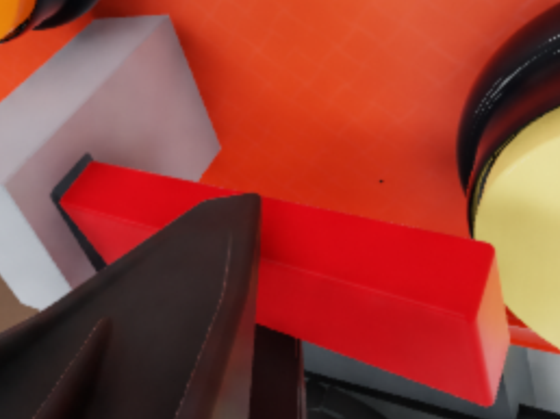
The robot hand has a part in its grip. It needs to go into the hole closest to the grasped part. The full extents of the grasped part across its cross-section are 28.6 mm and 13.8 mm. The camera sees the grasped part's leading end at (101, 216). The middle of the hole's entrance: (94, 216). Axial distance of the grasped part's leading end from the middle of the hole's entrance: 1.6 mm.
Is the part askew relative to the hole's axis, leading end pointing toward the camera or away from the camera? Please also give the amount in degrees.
3 deg away

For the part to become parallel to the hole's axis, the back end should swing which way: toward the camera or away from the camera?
away

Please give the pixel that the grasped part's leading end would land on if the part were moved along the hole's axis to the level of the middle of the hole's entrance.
(96, 215)

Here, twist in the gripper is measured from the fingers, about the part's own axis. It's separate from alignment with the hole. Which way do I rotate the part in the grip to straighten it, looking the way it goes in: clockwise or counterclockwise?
clockwise

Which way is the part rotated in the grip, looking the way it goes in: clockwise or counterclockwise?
counterclockwise

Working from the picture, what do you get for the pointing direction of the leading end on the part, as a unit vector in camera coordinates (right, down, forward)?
[-0.77, -0.09, 0.63]

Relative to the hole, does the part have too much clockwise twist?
No.

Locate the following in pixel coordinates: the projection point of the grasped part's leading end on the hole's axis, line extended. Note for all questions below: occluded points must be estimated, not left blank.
(99, 217)

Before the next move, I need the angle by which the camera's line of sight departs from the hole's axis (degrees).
47

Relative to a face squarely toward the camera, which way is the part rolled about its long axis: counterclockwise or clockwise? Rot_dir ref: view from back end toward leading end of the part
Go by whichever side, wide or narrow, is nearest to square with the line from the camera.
clockwise

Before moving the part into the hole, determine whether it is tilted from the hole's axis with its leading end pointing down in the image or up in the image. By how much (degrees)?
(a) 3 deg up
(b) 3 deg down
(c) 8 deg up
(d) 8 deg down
a

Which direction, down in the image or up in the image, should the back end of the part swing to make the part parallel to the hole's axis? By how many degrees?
3 deg up

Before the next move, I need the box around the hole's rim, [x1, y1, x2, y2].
[48, 150, 134, 279]
